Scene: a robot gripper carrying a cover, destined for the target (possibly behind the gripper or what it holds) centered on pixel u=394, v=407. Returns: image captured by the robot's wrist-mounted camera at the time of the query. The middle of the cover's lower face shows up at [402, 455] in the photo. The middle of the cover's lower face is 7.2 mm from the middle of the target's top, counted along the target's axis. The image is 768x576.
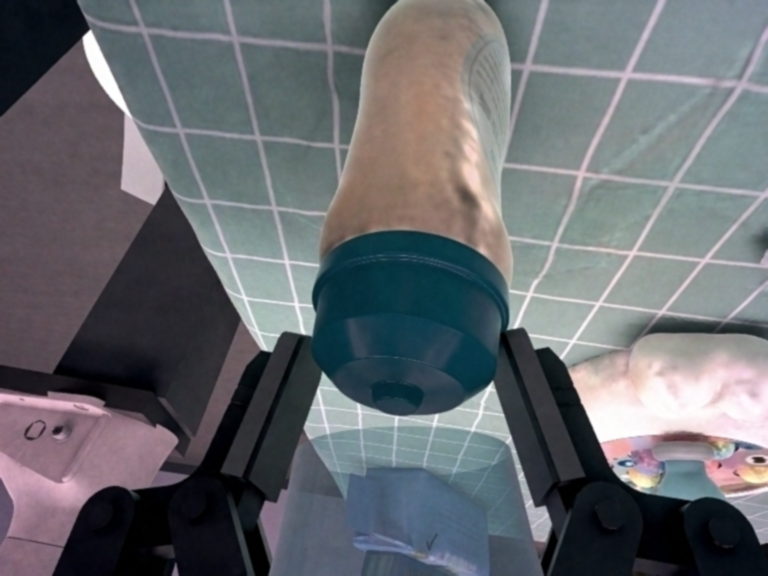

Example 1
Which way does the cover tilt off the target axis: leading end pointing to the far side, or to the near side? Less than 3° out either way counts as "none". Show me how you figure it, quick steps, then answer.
If it were straight, the cover would be seen about 73° from end-on
It's seen about 78° from end-on
Its tail end leans 78 - 73 = 5° to the far side, so its leading end points to the near side
=> near side
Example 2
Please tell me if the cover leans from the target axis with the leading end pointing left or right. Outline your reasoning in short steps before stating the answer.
Leading end at [402, 455]
20 mm back along its center line: [404, 557]
If it were straight, that would be at [389, 555]
The difference has a component of 15.6 px right
At about 4.98 px/mm, that's 15.6 / 4.98 = 3.1 mm
Its tail end leans asin(3.1 / 20) = 9° that way, so its leading end points left
=> left
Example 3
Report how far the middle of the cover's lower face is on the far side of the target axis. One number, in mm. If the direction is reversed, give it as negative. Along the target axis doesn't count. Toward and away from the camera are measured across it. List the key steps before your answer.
Leading end at [402, 455], target at [394, 407]
Gap along the axis ≈ 7.2 mm
Pushed straight on, it lands at [406, 425]
Its miss has a component of 15.3 px to the far side
Scale that way ≈ 1.64 px/mm
Offset = 15.3 / 1.64 = 9.3 mm
=> 9.3
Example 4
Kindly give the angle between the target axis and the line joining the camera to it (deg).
68°
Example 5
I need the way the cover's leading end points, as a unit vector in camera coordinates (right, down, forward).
[0.00, -0.85, 0.52]
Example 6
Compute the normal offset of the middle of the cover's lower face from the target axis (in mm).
9.9 mm
